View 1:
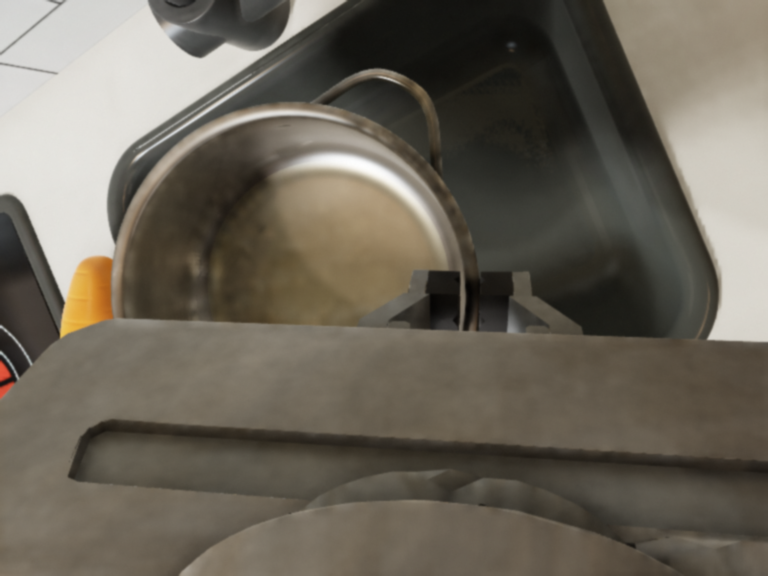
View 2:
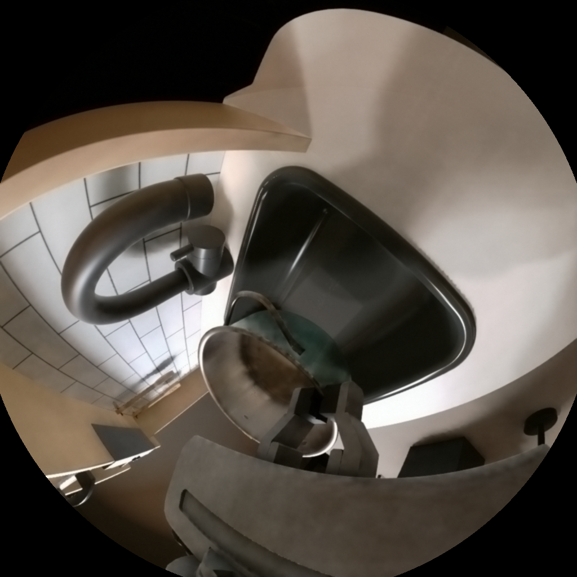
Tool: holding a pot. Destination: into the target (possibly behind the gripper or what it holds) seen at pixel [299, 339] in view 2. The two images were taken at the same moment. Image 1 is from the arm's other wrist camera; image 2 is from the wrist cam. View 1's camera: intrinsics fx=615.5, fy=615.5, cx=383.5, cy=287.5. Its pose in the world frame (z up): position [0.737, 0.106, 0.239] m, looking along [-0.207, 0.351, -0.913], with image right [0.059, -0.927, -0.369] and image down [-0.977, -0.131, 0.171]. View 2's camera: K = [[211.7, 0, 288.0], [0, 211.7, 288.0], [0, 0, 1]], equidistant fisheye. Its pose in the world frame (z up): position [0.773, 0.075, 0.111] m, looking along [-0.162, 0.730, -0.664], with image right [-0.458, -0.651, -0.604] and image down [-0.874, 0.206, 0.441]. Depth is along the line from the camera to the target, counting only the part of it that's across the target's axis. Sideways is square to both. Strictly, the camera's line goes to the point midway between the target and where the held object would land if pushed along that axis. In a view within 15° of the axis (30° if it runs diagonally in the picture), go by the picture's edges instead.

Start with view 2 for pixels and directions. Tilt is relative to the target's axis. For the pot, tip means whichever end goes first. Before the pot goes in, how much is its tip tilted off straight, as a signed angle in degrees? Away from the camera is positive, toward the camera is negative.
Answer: +14°

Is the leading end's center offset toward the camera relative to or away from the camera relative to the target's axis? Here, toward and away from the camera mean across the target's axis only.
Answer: away

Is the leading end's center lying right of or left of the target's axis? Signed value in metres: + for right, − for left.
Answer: +0.011

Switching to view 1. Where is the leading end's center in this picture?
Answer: (326, 286)

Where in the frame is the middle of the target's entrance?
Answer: (354, 245)

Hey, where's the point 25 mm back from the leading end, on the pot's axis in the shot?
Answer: (309, 290)

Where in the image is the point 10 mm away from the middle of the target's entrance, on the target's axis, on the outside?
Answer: (344, 248)

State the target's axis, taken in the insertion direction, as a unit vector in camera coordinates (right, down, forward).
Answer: [0.37, -0.17, 0.91]

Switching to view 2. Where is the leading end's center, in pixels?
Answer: (292, 365)

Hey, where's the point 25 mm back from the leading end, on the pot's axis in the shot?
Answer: (276, 382)

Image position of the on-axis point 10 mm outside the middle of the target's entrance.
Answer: (292, 346)

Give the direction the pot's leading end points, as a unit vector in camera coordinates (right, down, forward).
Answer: [0.51, -0.27, 0.82]

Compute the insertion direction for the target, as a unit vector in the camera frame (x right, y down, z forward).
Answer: [0.60, -0.44, 0.66]

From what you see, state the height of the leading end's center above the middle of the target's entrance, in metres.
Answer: 0.018

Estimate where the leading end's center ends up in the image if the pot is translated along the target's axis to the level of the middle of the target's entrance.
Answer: (304, 352)

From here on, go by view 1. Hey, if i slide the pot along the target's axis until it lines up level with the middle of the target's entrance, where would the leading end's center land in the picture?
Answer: (346, 278)

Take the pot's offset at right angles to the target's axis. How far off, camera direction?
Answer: 8 mm too far from the camera.

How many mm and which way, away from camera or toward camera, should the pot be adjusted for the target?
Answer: 8 mm toward the camera.
